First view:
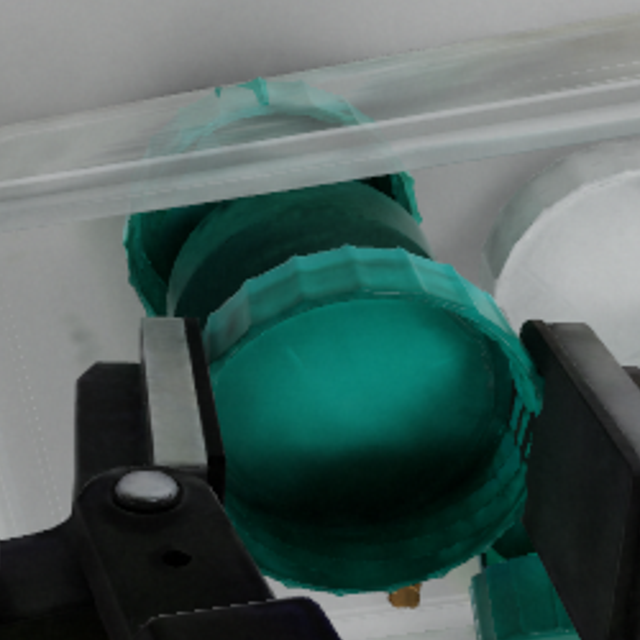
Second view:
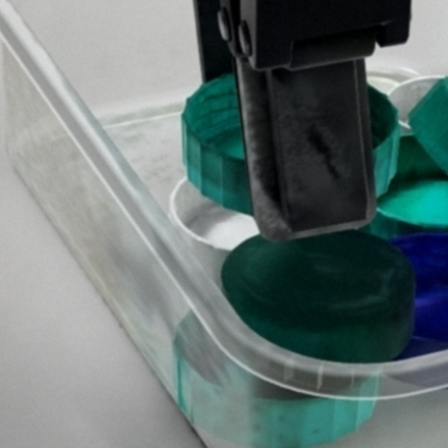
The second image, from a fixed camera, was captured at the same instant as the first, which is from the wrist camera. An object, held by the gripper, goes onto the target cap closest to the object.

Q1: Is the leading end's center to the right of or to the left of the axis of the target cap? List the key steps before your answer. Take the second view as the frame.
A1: Leading end at (289, 170), target cap at (318, 274)
Gap along the axis ≈ 23.2 mm
Pushed straight on, it lands at (285, 274)
Its miss has a component of 32.7 px to the left
Scale that way ≈ 5.2 px/mm
Offset = 32.7 / 5.2 = 6.3 mm
Final answer: Left
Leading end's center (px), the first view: (347, 392)
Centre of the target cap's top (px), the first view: (312, 339)
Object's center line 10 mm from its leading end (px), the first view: (361, 441)
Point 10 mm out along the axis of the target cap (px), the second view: (320, 229)
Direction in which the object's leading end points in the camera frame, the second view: [-0.05, 0.88, 0.47]
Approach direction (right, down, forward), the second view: [-0.04, 0.88, 0.48]
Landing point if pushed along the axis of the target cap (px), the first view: (323, 298)

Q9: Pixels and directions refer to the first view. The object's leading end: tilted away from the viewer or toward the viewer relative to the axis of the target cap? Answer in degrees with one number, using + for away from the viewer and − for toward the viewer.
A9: -1
